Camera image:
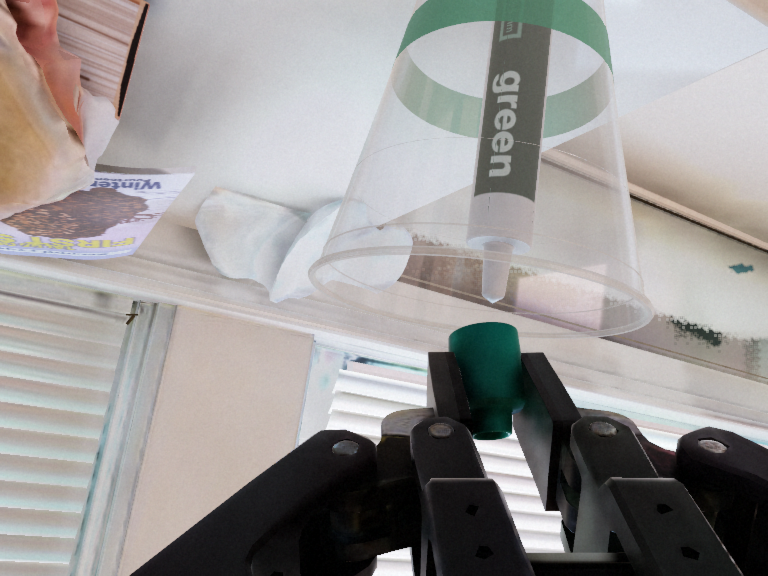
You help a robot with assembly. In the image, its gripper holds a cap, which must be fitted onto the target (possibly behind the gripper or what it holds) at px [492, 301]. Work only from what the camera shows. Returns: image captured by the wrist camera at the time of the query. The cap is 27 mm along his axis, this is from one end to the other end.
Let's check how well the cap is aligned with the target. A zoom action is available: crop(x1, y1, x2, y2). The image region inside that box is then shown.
crop(380, 250, 560, 430)
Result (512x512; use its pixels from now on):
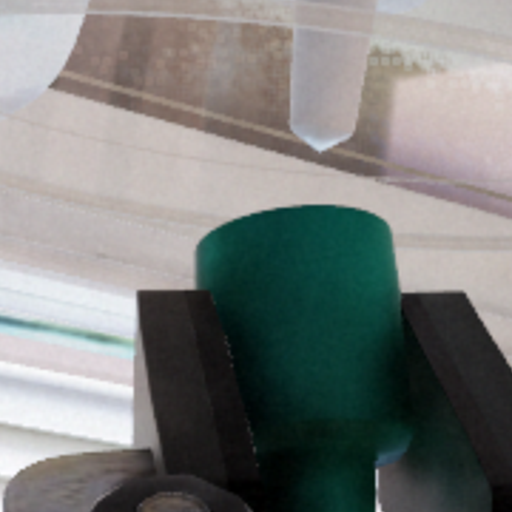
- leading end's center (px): [291, 238]
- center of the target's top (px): [319, 145]
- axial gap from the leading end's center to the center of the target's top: 9.0 mm
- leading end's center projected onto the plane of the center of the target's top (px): [302, 144]
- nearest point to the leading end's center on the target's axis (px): [309, 239]

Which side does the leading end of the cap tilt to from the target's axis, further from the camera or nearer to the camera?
further

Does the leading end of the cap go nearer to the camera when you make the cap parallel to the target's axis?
yes
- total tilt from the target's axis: 17°
